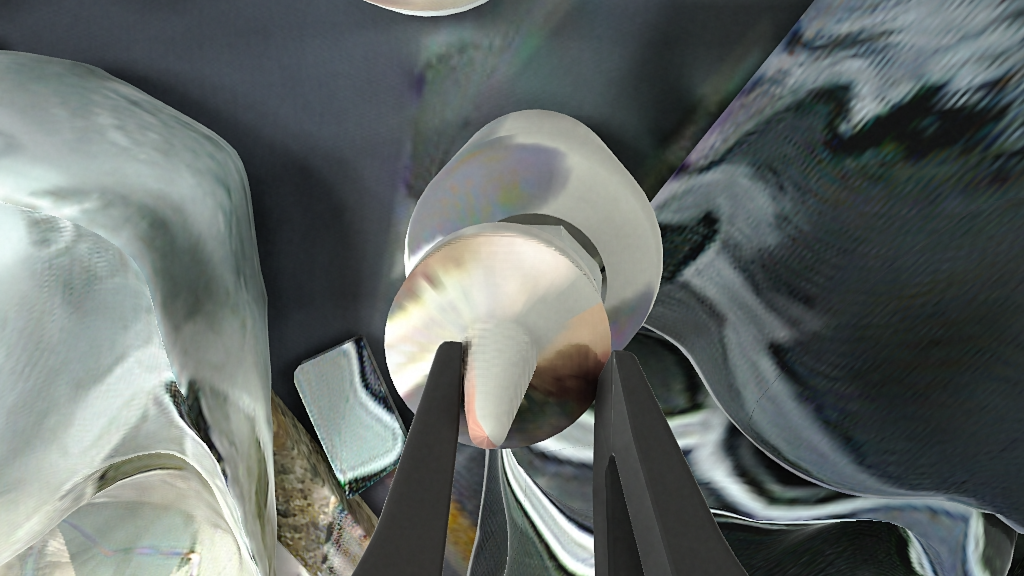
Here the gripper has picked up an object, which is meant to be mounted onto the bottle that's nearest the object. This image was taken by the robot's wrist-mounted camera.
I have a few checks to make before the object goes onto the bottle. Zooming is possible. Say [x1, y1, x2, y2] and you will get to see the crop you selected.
[260, 50, 690, 480]
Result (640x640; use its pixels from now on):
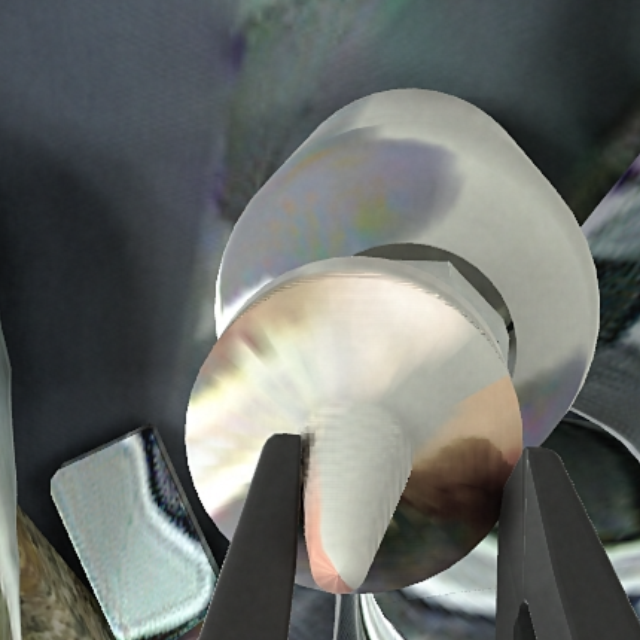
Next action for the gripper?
Shift the object 6 mm right and 4 mm away from the camera. Then guide it straight on.
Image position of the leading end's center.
(358, 404)
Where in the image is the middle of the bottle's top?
(404, 375)
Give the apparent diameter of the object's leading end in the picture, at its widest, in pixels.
305 px
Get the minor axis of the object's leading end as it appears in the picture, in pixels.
285 px
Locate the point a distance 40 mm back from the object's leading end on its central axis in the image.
(339, 564)
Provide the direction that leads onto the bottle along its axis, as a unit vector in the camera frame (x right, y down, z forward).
[0.03, -0.31, 0.95]
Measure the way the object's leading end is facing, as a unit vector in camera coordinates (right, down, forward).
[0.02, -0.29, 0.96]
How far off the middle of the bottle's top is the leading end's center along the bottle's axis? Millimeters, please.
23 mm
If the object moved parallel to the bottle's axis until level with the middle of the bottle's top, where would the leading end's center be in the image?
(365, 346)
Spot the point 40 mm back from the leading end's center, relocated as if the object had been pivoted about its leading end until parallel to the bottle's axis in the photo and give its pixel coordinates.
(335, 573)
